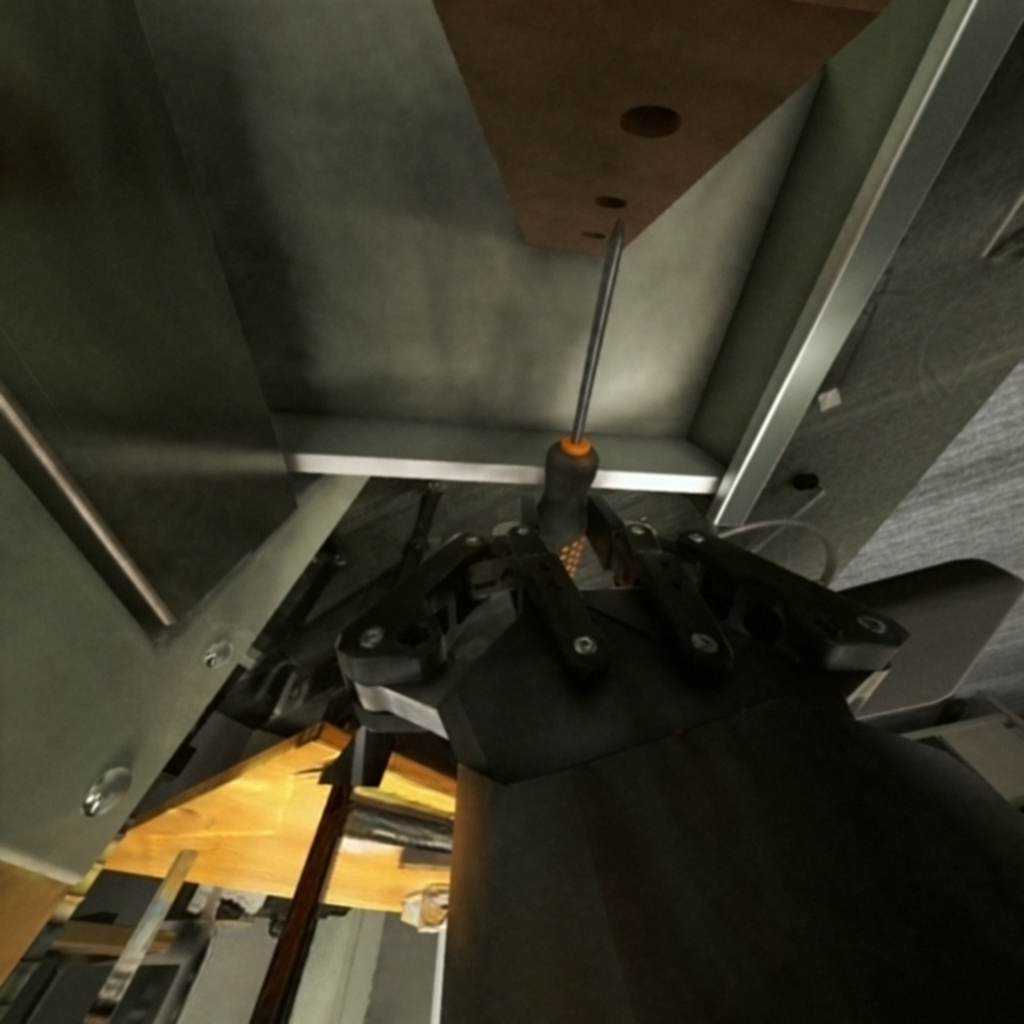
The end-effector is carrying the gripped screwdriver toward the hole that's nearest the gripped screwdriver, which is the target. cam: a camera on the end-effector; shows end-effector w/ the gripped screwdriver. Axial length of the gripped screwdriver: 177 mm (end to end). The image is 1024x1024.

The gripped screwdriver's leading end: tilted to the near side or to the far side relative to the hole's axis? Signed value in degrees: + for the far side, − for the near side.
-11
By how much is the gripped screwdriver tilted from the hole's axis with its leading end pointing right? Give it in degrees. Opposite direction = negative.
-3
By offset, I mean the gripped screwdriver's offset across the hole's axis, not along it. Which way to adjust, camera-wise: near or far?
Near.
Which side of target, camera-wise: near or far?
Far.
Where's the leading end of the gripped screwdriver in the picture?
(620,218)
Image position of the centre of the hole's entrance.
(609,202)
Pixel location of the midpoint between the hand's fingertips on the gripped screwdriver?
(558,513)
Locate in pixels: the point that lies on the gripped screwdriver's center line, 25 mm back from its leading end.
(599,321)
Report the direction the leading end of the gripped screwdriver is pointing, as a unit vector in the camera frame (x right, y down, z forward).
[0.05, -0.73, -0.68]
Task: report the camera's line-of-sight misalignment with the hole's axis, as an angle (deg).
77
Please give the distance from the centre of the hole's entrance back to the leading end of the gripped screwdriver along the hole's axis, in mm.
2.3
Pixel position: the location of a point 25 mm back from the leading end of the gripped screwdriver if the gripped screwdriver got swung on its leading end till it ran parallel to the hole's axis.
(595,323)
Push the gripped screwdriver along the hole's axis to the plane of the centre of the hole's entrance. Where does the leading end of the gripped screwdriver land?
(623,207)
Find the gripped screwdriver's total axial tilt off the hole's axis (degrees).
12
